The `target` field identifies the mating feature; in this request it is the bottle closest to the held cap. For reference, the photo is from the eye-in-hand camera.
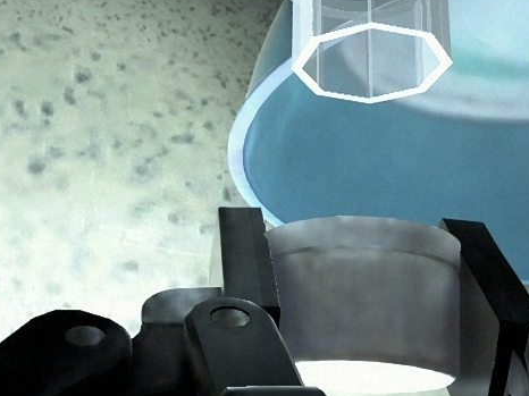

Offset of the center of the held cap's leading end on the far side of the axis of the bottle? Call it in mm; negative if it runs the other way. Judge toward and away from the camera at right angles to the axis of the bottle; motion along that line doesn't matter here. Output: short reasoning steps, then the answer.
Leading end at [357, 241], bottle at [370, 66]
Gap along the axis ≈ 31.7 mm
Pushed straight on, it lands at [354, 71]
Its miss has a component of 4.0 px away from the camera
Scale that way ≈ 3.0 px/mm
Offset = 4.0 / 3.0 = 1.3 mm
Answer: 1.3

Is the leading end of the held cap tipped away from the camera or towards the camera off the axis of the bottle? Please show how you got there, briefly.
If it were straight, the held cap would be seen about 69° from end-on
It's seen about 75° from end-on
Its rear end leans 75 - 69 = 6° away from the camera, so its leading end points towards the camera
Answer: Towards

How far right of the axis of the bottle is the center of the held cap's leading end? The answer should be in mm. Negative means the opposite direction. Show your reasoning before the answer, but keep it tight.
Leading end at [357, 241], bottle at [370, 66]
Gap along the axis ≈ 31.7 mm
Pushed straight on, it lands at [354, 71]
Its miss has a component of 16.5 px left
Scale that way ≈ 5.93 px/mm
Offset = 16.5 / 5.93 = 2.8 mm
Answer: -2.8
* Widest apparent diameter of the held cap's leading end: 202 px
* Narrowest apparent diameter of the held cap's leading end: 49 px
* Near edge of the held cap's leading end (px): [355, 214]
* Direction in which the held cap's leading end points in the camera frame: [0.07, -0.96, 0.28]
